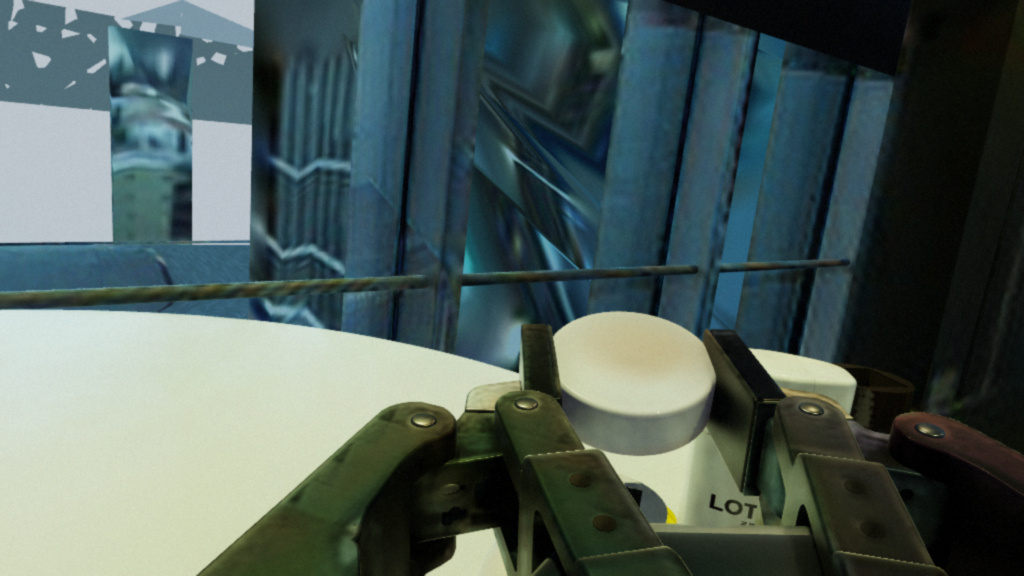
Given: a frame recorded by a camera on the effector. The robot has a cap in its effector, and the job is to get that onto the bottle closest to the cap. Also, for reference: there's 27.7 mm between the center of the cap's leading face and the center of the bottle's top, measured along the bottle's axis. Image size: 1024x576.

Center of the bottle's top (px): (597, 499)
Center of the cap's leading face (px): (625, 397)
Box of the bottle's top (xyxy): [528, 467, 666, 538]
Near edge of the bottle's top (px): (591, 536)
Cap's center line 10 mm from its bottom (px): (629, 364)
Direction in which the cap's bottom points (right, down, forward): [-0.01, 0.85, 0.53]
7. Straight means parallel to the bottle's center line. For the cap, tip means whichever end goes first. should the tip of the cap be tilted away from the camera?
no
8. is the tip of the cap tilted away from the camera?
yes
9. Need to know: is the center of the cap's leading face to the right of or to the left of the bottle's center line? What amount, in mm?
Right, 3.5 mm
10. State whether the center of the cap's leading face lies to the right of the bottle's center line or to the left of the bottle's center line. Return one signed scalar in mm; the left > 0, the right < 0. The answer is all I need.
-3.5
